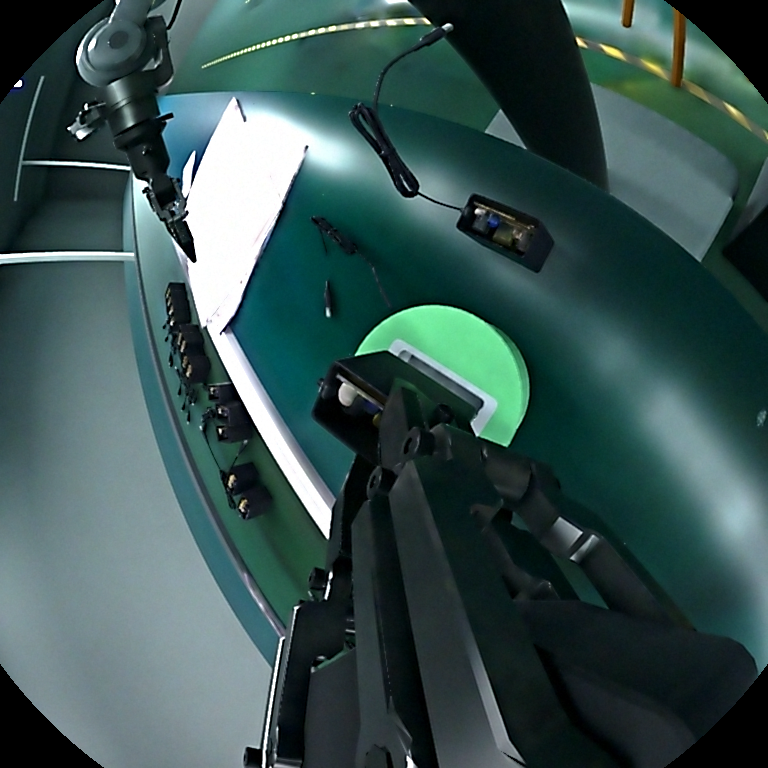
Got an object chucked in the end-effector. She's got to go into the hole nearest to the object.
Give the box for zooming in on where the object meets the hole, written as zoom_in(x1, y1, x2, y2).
zoom_in(350, 300, 530, 480)
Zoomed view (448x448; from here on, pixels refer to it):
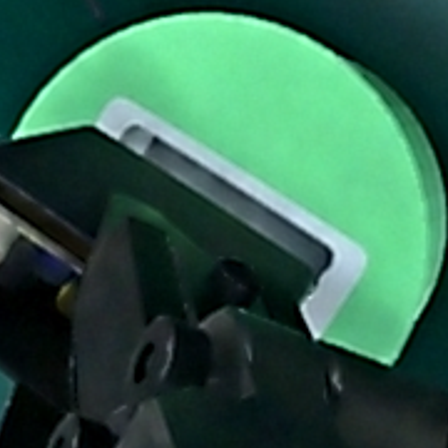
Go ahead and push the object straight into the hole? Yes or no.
No. Swing the object's tail end 7° right and 8° toward the top of the picture, pivoting on its leading end. Then guide it straight in.
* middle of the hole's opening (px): [197, 241]
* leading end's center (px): [167, 253]
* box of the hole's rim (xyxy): [65, 119, 339, 366]
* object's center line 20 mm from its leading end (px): [120, 282]
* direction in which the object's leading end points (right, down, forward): [0.45, -0.18, 0.87]
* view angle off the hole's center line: 13°
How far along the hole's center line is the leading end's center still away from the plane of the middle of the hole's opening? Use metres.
Hard to tell from nearly end-on: roughly 0.0180 to 0.0360 m. A side view would settle it.
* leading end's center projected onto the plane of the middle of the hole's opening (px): [197, 242]
